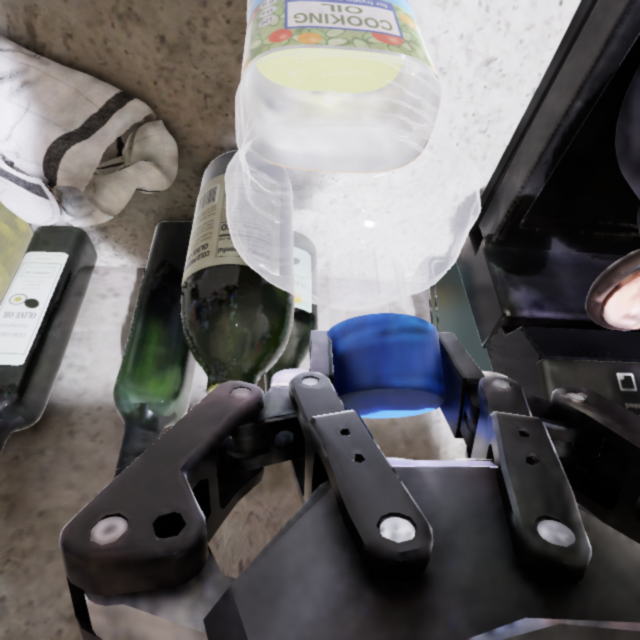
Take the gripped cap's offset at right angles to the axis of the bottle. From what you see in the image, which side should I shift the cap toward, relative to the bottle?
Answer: The left
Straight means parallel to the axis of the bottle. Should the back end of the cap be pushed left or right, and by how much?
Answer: Right, 4°
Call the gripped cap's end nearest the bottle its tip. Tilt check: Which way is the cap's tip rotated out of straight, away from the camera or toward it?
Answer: The tip is rotated 10° toward the camera.
